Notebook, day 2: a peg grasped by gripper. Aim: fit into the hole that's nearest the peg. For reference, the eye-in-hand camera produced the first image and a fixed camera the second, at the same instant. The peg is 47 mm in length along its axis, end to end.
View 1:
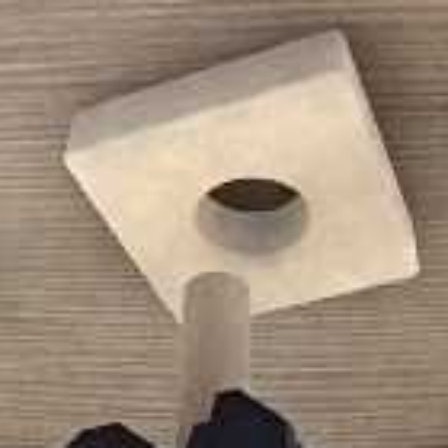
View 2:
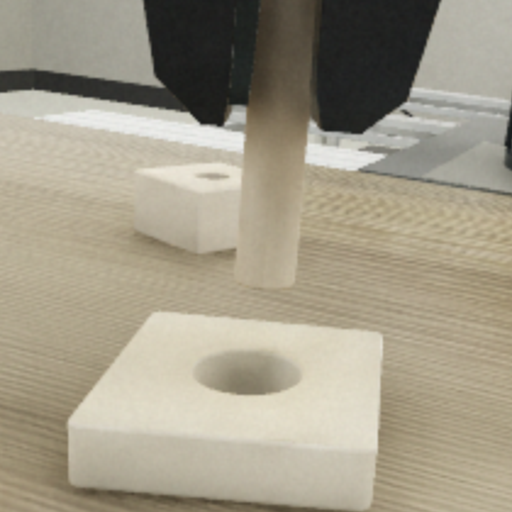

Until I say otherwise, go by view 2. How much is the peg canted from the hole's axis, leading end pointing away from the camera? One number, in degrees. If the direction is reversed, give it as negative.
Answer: -3.5

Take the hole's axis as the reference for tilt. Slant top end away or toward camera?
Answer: toward

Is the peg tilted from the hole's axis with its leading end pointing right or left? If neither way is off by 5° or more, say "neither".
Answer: neither

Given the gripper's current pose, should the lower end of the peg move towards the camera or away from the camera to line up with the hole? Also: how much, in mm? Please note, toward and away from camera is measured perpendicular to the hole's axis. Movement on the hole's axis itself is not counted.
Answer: away, 6.7 mm

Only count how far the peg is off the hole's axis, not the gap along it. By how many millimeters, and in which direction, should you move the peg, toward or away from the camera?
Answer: 6.7 mm away from the camera

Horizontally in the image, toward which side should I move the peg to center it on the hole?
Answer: The left.

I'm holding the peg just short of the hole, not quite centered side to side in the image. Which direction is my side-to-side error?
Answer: Rightward.
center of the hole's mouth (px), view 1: (252, 221)
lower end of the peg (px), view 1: (216, 288)
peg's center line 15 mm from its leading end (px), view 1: (214, 385)
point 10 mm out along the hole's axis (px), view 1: (252, 271)
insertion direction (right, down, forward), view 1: [0.01, -0.65, 0.76]
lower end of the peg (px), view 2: (264, 284)
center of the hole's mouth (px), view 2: (247, 369)
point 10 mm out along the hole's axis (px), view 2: (250, 311)
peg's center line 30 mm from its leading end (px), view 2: (280, 77)
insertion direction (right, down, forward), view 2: [-0.09, 0.94, 0.32]
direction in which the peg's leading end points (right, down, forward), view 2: [-0.11, 0.96, 0.26]
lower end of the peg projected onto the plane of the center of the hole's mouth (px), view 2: (258, 387)
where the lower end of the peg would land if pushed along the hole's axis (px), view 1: (220, 198)

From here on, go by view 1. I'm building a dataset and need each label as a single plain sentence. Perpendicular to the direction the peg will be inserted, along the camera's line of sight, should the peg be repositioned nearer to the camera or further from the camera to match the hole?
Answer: It should be repositioned further from the camera.
